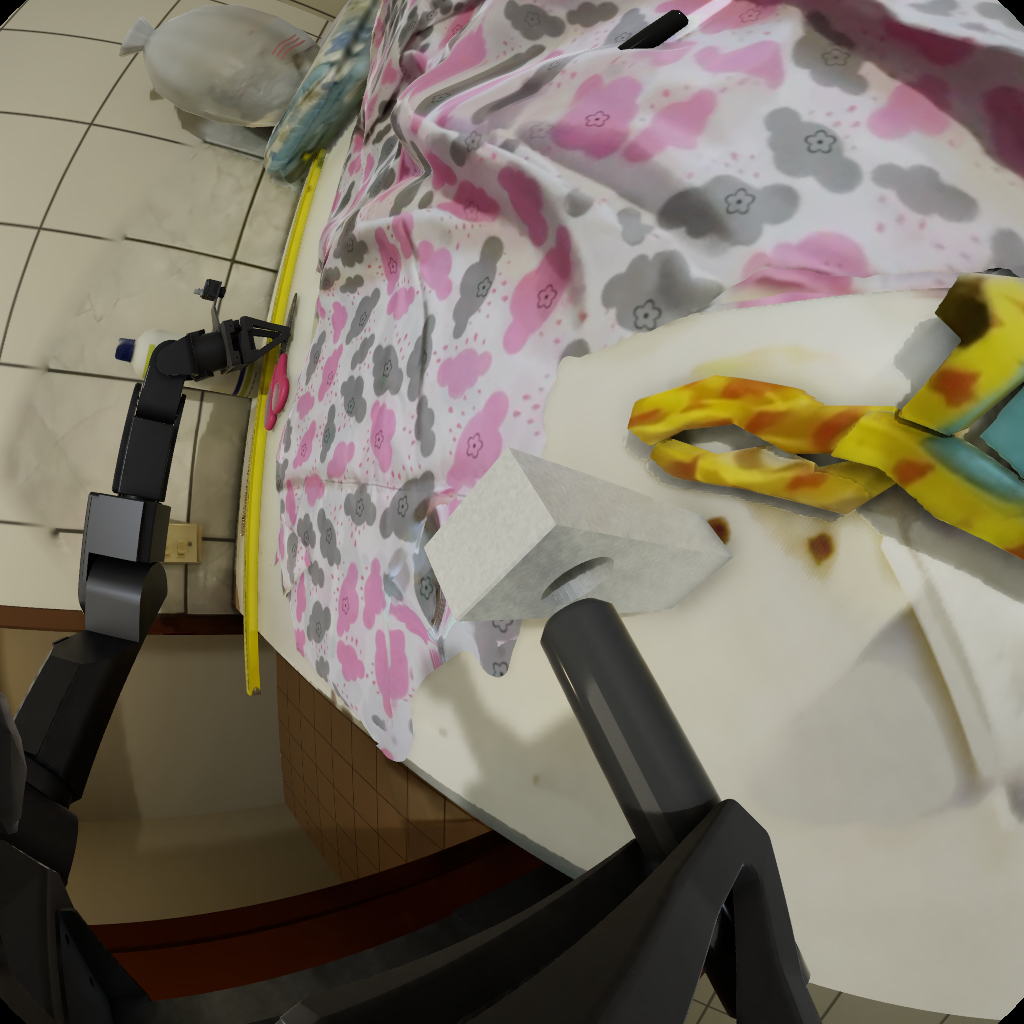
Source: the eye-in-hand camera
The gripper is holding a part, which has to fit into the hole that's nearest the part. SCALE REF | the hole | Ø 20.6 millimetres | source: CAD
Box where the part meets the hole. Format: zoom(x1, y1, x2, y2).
zoom(450, 440, 900, 890)
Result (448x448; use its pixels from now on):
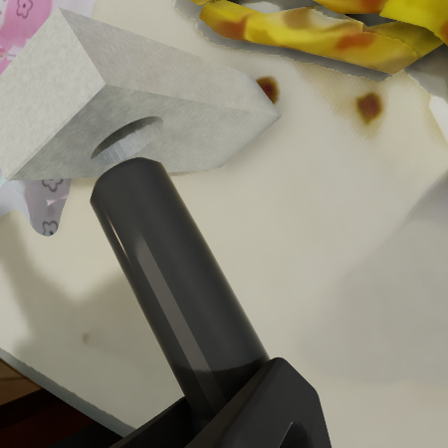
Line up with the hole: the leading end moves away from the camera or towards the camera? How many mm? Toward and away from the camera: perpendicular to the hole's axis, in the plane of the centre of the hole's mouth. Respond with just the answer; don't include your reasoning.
4 mm away
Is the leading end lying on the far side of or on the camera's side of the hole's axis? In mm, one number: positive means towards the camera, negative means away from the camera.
+4
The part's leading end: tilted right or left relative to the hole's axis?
right
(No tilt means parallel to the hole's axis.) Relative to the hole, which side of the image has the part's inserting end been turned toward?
Right
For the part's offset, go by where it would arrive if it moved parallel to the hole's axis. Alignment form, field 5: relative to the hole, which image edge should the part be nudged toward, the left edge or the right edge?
Right edge
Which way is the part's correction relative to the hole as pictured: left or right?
Right
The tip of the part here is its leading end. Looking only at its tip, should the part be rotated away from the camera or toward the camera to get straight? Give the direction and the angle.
Toward the camera, 3°
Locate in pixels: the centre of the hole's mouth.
(127, 142)
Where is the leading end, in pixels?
(121, 174)
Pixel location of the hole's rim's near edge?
(120, 128)
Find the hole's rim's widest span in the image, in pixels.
83
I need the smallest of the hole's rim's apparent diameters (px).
29
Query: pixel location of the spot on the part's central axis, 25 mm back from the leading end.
(170, 267)
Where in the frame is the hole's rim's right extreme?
(163, 120)
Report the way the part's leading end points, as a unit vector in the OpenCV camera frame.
[-0.38, -0.73, 0.56]
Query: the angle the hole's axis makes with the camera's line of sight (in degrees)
69
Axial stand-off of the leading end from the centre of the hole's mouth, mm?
8 mm
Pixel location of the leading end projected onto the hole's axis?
(142, 167)
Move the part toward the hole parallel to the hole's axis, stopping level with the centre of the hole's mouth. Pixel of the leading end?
(106, 148)
